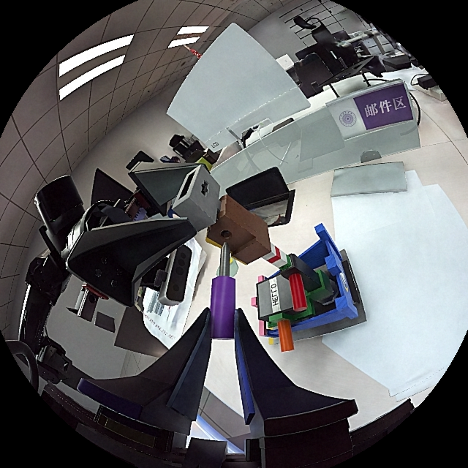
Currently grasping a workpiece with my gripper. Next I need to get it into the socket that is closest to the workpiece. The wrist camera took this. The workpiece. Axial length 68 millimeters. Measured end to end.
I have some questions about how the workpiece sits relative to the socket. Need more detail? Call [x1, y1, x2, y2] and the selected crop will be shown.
[180, 210, 280, 310]
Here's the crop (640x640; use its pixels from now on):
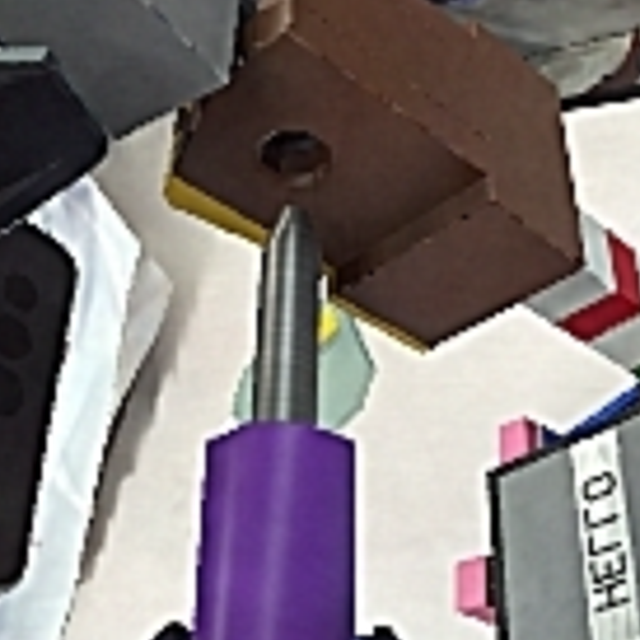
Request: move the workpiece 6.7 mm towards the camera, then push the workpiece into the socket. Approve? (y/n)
No. Swing the workpiece's back end 3.5 degrees towards the camera, pivoting on its leading end. Then make that move, and push it straight in.
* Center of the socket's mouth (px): [292, 158]
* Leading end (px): [293, 214]
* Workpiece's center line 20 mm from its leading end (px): [286, 366]
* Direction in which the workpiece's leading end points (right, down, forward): [0.01, -0.78, 0.63]
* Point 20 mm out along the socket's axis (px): [284, 303]
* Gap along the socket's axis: 2.8 mm
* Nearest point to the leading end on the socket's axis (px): [291, 176]
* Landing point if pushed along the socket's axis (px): [294, 196]
